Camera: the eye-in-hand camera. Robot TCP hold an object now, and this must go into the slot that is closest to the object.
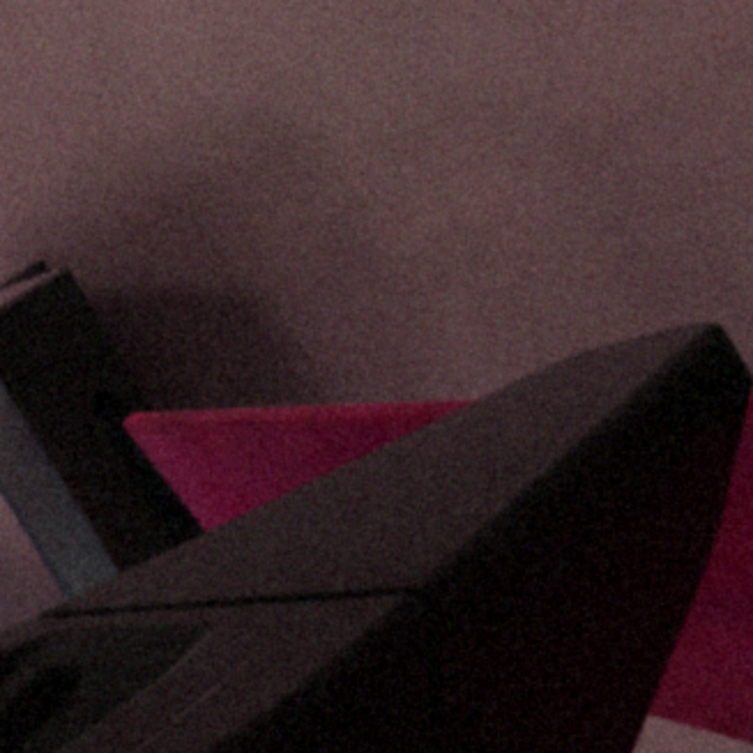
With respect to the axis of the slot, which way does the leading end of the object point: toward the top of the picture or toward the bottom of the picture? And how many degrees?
Down, 1 deg

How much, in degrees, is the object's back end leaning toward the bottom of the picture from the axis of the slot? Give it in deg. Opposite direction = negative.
-1

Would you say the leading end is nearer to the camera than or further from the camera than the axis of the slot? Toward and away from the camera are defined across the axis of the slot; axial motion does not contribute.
Nearer

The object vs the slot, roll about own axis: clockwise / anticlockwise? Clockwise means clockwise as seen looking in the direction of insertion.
Anticlockwise

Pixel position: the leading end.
[200, 512]

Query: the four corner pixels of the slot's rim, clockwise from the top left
[86, 401], [109, 386], [222, 575], [201, 591]

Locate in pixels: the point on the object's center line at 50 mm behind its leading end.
[428, 544]

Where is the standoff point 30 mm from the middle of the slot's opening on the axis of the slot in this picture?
[246, 503]

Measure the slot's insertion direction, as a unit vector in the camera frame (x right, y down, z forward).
[-0.38, -0.02, 0.92]

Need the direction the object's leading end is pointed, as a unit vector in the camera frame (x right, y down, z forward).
[-0.39, -0.01, 0.92]

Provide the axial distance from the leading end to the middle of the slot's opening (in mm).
24.4 mm

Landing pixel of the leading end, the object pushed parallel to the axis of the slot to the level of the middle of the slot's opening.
[133, 500]
